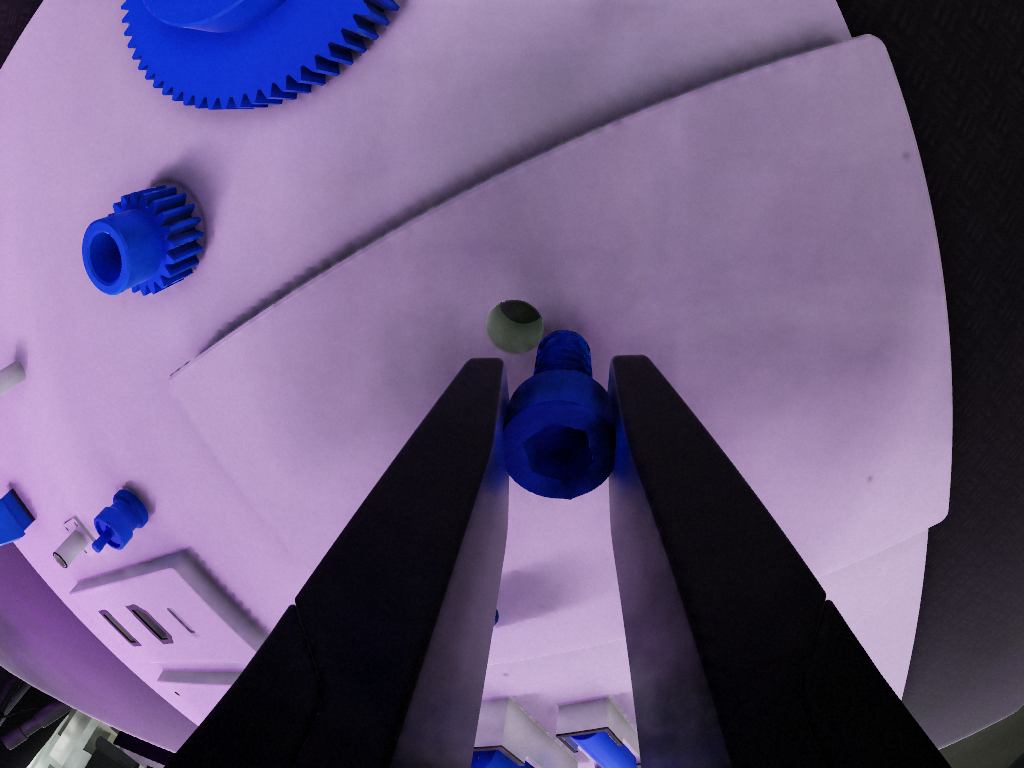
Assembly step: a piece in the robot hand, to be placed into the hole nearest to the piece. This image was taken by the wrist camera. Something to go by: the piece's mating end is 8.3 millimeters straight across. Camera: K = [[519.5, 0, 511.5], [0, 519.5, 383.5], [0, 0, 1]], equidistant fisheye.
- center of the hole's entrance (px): (514, 327)
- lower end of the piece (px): (563, 353)
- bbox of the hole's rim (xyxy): [486, 300, 542, 353]
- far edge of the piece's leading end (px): (558, 377)
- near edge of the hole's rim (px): (518, 300)
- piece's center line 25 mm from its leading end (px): (556, 440)
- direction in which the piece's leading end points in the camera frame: [0.12, -0.44, 0.89]
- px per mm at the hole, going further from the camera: 5.8
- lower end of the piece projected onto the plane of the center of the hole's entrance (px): (564, 346)
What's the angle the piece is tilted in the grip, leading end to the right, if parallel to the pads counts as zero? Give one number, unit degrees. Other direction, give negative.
3
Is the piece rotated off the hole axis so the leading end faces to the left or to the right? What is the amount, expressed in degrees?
0 deg
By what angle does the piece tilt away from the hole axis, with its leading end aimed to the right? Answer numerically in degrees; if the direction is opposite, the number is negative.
0
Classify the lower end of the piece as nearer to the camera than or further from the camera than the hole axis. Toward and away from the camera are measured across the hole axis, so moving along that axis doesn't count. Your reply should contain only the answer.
further
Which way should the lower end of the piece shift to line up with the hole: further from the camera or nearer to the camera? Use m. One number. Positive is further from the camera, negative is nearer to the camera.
-0.002
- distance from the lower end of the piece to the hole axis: 0.008 m
